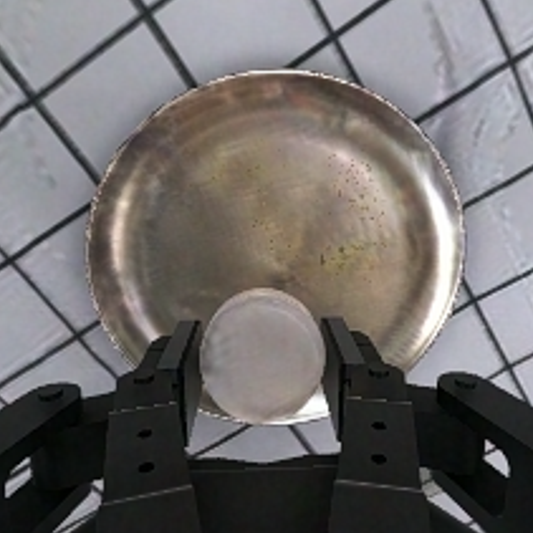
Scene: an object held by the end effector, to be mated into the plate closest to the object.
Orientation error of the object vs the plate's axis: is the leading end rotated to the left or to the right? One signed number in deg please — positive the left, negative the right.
1
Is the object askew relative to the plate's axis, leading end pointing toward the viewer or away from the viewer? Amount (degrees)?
away, 16°
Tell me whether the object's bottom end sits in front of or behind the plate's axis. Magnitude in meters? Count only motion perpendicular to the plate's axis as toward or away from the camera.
behind, 0.016 m
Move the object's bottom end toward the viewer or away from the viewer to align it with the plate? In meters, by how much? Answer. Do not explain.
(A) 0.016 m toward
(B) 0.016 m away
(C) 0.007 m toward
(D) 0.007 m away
A
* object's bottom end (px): (262,346)
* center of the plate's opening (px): (282,272)
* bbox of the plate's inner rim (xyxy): [95, 78, 461, 419]
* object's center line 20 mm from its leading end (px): (262,363)
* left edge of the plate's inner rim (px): (97,279)
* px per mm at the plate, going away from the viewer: 2.5
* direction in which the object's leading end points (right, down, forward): [-0.05, -0.10, 0.99]
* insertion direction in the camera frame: [-0.05, -0.37, 0.93]
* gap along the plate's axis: 0.024 m
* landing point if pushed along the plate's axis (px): (262,313)
